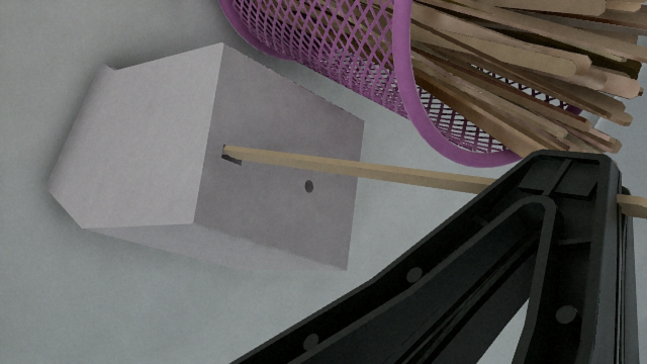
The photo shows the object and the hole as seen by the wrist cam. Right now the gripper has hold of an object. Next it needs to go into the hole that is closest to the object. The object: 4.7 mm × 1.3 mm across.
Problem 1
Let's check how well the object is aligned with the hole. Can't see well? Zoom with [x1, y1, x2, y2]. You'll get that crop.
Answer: [140, 70, 310, 240]
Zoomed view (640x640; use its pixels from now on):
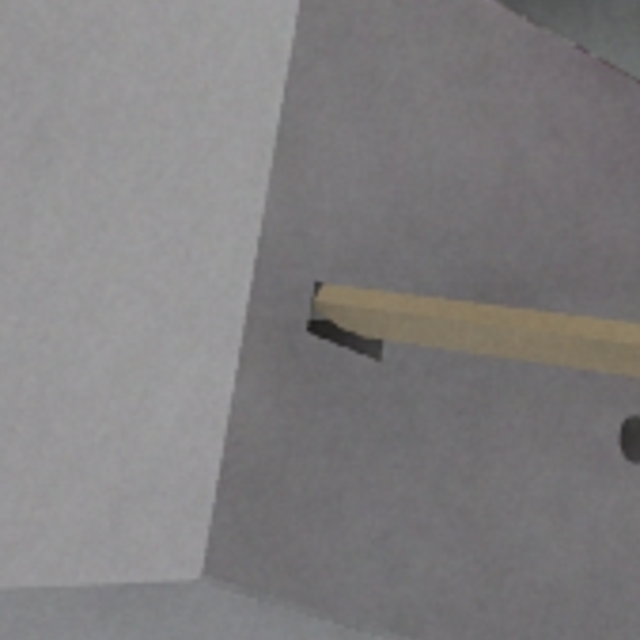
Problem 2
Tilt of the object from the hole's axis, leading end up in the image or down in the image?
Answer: up
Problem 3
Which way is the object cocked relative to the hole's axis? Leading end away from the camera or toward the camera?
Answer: away
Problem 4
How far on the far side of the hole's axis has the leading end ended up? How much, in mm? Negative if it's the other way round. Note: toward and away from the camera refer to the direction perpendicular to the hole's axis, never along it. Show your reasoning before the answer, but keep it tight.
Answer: Leading end at x=330, y=308, hole at x=348, y=321
Gap along the axis ≈ 5.7 mm
Pushed straight in, it lands at x=272, y=316
Its miss has a component of 73.9 px toward the camera
Scale that way ≈ 10.73 px/mm
Offset = 73.9 / 10.73 = 6.9 mm
=> -6.9
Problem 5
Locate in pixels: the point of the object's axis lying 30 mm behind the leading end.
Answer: x=619, y=348
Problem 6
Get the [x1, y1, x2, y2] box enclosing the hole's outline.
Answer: [306, 279, 388, 361]
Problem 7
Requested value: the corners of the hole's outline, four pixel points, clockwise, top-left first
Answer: x=315, y=279, x=388, y=310, x=380, y=361, x=306, y=331
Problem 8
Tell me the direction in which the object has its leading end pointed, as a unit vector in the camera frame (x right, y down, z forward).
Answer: [-0.66, -0.11, 0.74]
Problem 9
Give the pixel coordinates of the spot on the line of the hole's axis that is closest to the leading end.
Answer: x=405, y=314
